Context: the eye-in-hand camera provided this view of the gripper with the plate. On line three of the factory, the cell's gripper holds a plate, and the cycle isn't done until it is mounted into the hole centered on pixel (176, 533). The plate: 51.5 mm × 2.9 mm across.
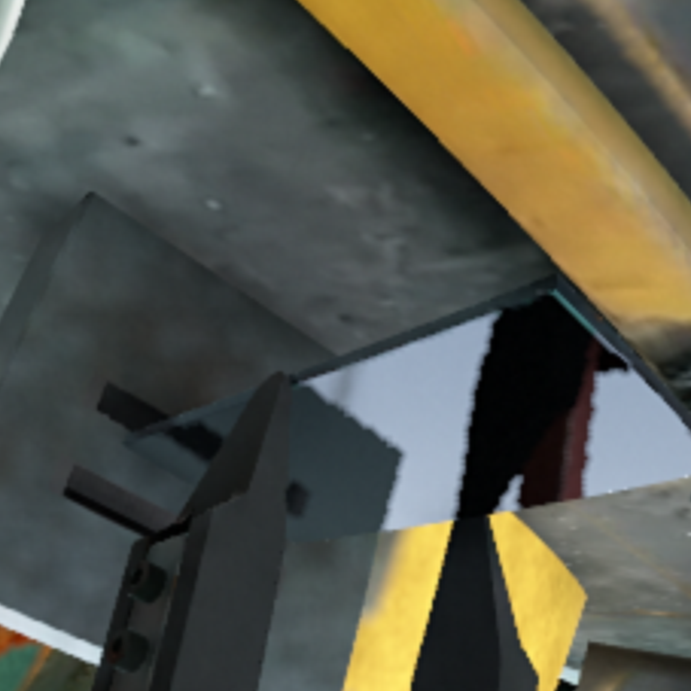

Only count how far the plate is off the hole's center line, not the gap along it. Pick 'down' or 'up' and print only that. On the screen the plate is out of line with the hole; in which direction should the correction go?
down
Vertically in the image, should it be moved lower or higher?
Lower
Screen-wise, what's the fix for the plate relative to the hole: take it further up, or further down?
Take it further down on the screen.
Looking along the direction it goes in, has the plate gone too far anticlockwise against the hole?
No
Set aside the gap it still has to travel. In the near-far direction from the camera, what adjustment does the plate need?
Move it nearer the camera.
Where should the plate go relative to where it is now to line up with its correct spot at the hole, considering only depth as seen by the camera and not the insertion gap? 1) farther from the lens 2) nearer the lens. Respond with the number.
2
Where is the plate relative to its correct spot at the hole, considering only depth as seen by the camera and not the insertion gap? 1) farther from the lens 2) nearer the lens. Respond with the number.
1
